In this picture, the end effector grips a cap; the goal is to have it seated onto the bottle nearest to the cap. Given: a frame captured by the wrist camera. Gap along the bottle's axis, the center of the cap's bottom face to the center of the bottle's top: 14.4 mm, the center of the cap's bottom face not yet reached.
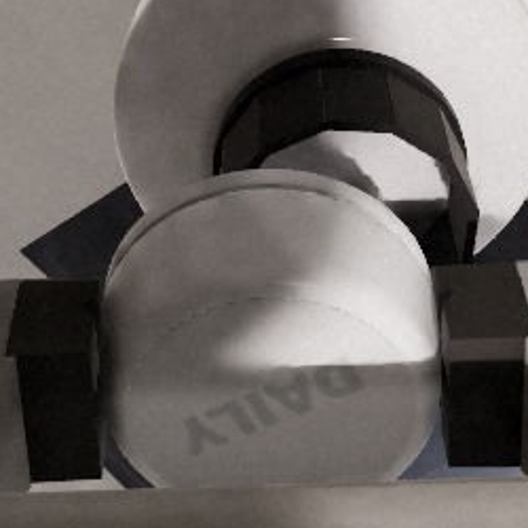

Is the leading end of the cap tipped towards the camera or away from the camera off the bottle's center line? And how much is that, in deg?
Towards, 4.1 degrees

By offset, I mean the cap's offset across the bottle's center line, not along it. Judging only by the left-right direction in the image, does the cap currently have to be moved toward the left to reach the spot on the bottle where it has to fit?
No

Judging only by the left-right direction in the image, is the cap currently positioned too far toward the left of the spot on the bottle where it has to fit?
Yes

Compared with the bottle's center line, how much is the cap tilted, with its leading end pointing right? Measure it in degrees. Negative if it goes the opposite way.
0.5

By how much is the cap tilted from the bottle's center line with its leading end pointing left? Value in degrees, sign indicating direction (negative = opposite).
-0.5
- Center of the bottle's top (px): (348, 234)
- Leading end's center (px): (268, 301)
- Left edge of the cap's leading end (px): (105, 312)
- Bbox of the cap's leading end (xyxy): [104, 166, 431, 423]
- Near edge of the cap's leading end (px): (254, 166)
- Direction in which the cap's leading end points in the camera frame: [0.01, -0.47, 0.88]
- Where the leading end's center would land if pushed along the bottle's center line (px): (265, 235)
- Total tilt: 4.1 degrees
